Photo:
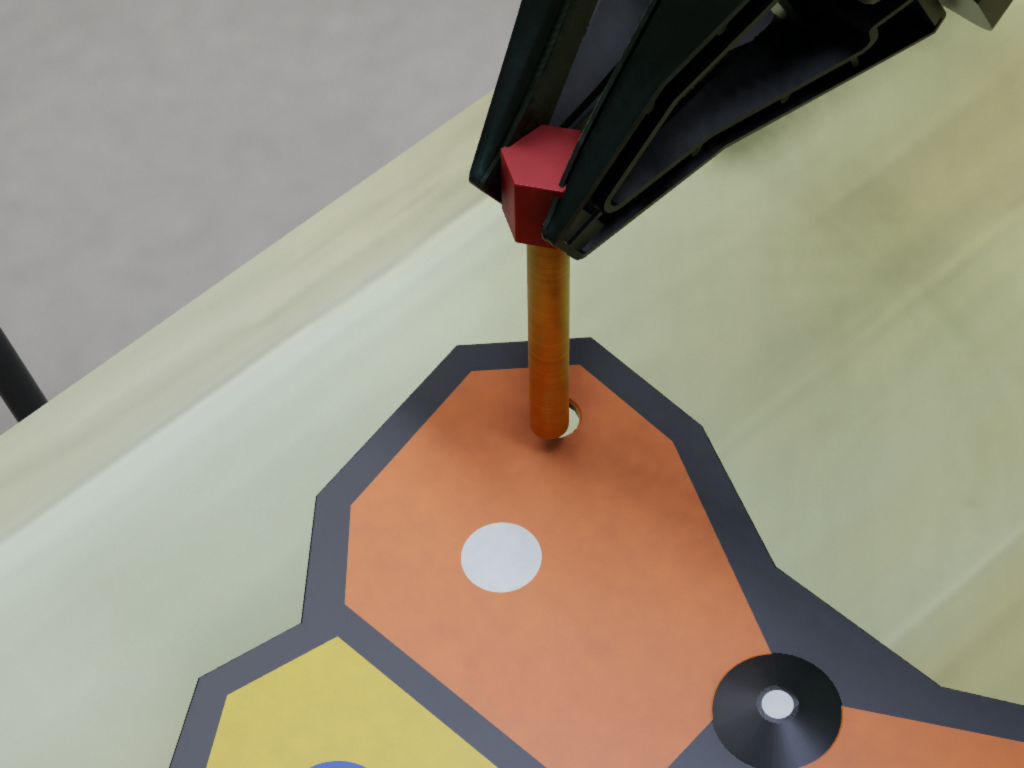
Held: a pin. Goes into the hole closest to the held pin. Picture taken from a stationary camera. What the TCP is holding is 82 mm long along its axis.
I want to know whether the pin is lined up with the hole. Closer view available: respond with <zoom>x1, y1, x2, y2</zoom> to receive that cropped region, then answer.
<zoom>440, 320, 640, 520</zoom>
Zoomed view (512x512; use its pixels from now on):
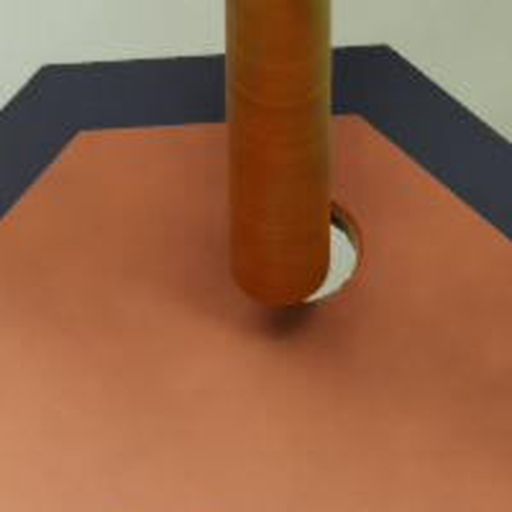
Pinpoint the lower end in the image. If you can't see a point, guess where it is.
[279, 275]
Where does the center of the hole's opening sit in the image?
[297, 248]
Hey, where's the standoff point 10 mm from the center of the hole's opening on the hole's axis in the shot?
[295, 177]
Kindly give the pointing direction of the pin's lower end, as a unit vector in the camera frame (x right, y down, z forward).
[0.02, 0.59, 0.80]
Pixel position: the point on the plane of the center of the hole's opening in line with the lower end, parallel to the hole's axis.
[280, 300]
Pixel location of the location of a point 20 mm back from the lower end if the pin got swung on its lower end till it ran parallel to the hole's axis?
[273, 130]
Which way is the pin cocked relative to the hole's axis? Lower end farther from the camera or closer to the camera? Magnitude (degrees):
2° closer
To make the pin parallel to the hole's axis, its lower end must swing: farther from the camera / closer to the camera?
farther
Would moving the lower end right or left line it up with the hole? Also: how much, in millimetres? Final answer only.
2 mm right
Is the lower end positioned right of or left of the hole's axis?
left
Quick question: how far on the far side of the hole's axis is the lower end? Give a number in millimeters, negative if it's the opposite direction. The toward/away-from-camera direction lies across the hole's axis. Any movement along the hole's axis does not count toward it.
-5
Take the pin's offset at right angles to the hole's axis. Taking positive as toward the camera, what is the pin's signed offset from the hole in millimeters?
+5 mm
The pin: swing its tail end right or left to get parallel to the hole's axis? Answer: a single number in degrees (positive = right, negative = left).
-1
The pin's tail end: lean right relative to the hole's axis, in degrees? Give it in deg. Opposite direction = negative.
1
